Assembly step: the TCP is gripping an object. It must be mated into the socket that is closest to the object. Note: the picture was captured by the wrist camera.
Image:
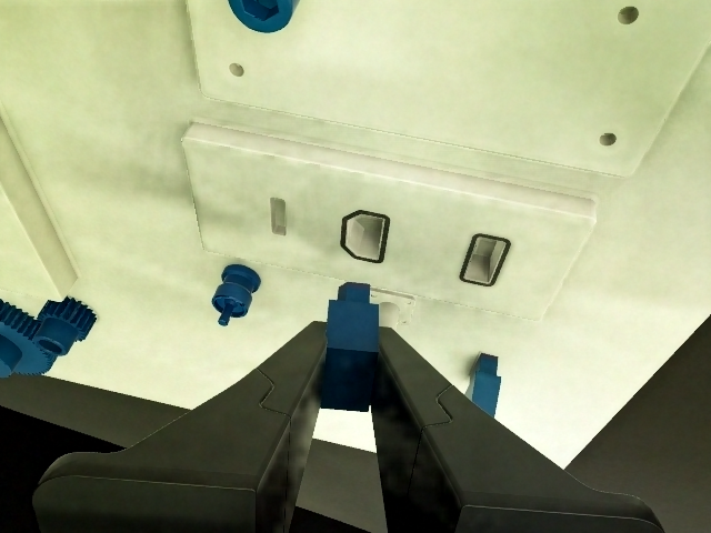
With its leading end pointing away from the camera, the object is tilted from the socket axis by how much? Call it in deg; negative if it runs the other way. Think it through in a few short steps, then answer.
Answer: If it were straight, the object would be seen about 56° from end-on
It's seen about 41° from end-on
Its tail end leans 56 - 41 = 15° towards the camera, so its leading end points away from the camera
Final answer: 15
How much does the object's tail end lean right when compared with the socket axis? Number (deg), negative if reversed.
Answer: 8
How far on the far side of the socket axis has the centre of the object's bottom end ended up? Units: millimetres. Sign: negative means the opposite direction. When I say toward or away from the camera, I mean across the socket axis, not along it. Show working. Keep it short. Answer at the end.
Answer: Leading end at (351, 306), socket at (364, 236)
Gap along the axis ≈ 30.6 mm
Pushed straight in, it lands at (373, 224)
Its miss has a component of 14.4 px towards the camera
Scale that way ≈ 2.21 px/mm
Offset = 14.4 / 2.21 = 6.5 mm
Final answer: -6.5
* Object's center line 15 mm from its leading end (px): (349, 346)
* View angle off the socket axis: 49°
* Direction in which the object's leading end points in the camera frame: [0.03, -0.61, 0.79]
